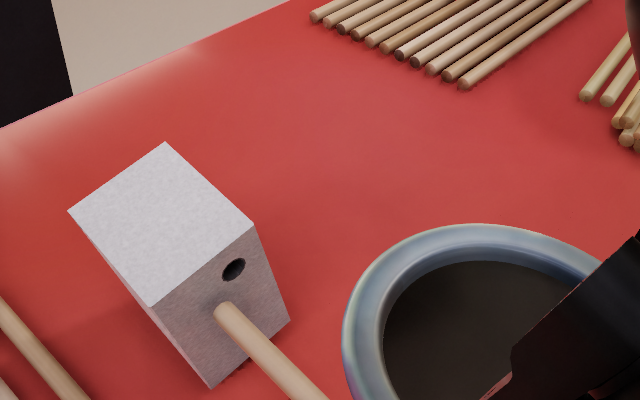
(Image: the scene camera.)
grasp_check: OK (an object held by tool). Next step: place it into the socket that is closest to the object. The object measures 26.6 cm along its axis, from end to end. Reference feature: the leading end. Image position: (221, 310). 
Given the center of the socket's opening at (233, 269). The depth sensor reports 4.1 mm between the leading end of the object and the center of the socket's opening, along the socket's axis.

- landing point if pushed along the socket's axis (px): (213, 300)
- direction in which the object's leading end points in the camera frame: [-0.67, -0.51, 0.54]
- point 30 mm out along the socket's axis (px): (303, 339)
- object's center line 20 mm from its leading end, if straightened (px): (266, 357)
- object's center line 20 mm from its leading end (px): (266, 355)

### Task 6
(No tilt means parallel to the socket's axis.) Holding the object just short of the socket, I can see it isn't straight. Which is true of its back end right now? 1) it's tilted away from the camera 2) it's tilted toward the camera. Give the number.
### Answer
2

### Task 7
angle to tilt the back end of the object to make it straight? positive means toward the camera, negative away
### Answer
-2.4°

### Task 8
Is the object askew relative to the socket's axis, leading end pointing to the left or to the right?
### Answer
left

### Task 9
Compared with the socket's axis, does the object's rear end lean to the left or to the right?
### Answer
right

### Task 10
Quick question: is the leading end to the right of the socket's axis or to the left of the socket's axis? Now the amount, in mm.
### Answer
10.1 mm left

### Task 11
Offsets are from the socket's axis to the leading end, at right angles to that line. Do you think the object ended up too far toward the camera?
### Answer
No
